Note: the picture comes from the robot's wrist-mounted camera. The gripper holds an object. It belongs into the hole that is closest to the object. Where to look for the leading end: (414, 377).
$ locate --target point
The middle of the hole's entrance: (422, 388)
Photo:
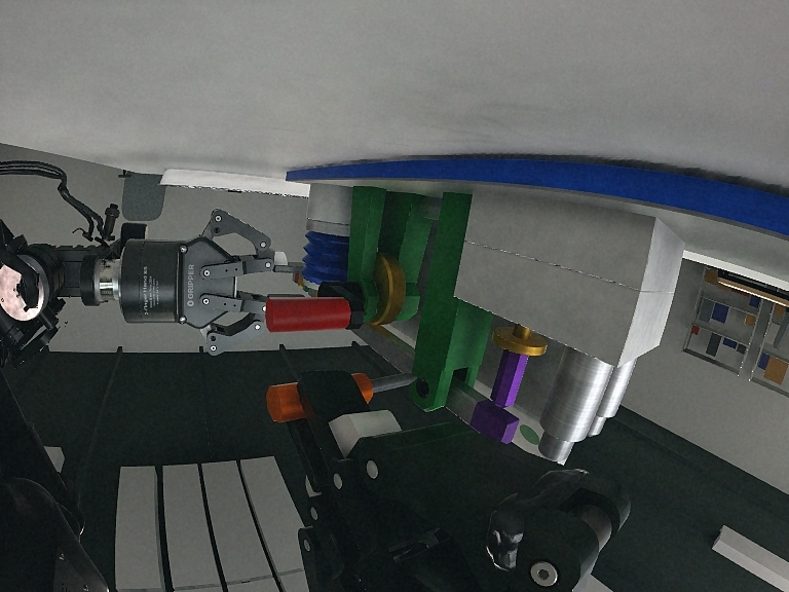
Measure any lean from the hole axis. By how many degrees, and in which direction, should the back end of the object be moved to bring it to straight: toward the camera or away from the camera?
9°, away from the camera
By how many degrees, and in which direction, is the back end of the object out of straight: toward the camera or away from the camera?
9°, toward the camera
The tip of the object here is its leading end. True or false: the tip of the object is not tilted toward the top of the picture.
False
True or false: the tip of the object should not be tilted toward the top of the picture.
True
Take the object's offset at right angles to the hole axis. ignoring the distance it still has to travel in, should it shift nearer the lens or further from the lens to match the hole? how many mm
further from the lens, 3 mm
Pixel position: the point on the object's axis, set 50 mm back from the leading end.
(330, 394)
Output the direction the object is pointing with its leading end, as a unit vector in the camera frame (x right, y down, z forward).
[0.71, 0.01, 0.70]
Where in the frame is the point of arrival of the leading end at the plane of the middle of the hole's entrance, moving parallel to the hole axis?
(423, 375)
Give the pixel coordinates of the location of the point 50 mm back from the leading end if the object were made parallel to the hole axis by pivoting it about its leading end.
(320, 391)
